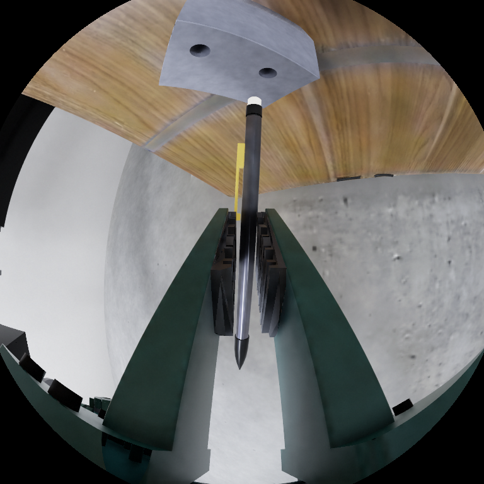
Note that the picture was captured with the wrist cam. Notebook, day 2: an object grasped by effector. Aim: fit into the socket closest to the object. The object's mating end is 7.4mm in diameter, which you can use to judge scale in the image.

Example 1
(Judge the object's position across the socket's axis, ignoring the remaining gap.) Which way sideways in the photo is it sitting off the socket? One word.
left
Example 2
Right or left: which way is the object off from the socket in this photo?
It's off to the left.
